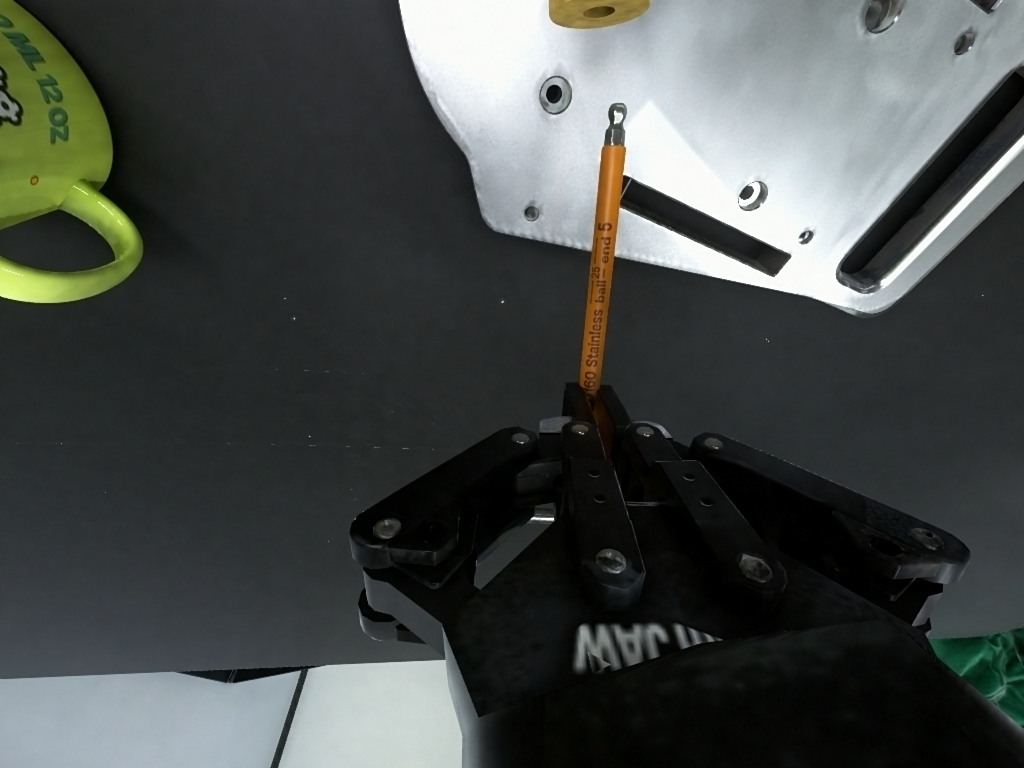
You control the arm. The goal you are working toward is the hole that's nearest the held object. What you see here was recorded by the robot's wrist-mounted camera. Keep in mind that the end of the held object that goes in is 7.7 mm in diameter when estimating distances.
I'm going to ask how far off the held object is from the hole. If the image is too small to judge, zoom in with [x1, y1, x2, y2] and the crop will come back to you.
[500, 0, 750, 250]
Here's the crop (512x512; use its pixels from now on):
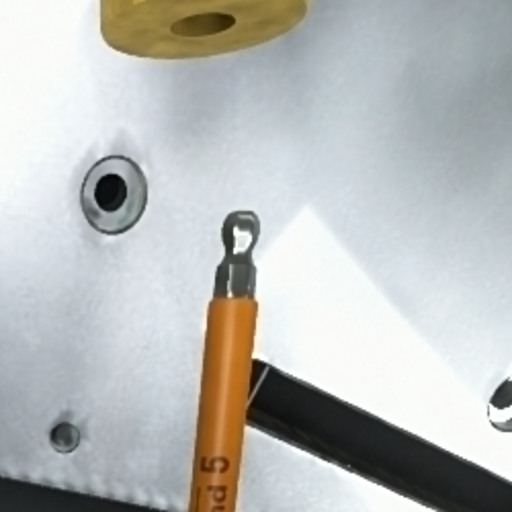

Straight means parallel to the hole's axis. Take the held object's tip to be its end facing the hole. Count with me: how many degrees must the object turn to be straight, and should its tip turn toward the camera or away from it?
3 degrees, toward the camera.

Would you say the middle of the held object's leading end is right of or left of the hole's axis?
Right

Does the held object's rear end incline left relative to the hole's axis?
Yes

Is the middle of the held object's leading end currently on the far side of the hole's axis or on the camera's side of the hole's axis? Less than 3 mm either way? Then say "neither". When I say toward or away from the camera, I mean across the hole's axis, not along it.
Far side

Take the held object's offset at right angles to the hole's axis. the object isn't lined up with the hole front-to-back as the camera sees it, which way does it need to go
forward, toward the camera
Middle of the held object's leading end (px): (242, 212)
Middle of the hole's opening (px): (202, 25)
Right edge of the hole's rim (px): (235, 20)
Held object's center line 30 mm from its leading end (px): (220, 426)
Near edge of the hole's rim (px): (202, 13)
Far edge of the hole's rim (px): (203, 36)
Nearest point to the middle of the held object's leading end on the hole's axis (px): (198, 209)
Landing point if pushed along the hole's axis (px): (249, 35)
